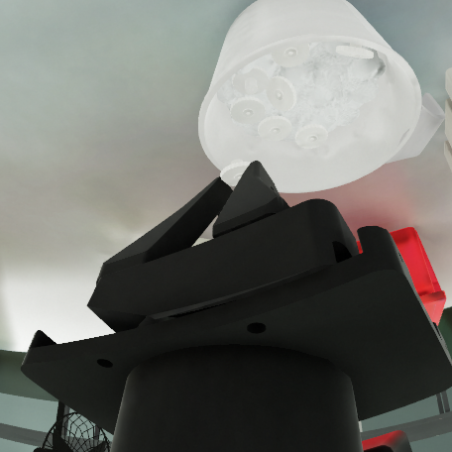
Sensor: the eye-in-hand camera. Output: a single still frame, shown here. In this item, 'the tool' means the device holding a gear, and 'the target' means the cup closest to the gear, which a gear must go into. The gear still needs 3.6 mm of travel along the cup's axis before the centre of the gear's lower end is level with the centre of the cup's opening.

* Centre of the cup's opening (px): (313, 128)
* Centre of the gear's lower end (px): (236, 162)
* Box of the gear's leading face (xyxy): [230, 159, 242, 165]
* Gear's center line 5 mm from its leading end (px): (238, 172)
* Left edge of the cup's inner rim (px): (205, 141)
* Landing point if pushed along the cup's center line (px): (236, 155)
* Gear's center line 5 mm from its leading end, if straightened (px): (237, 171)
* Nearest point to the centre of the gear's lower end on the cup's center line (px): (314, 135)
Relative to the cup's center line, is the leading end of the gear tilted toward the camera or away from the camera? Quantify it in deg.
Toward, 6 degrees
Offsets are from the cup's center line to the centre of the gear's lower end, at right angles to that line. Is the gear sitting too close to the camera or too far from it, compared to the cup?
Too far
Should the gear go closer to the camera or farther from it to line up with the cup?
Closer
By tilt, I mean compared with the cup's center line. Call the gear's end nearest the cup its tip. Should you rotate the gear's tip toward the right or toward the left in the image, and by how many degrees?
Toward the right, 8°
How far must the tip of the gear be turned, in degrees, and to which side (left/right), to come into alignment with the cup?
8 degrees, right
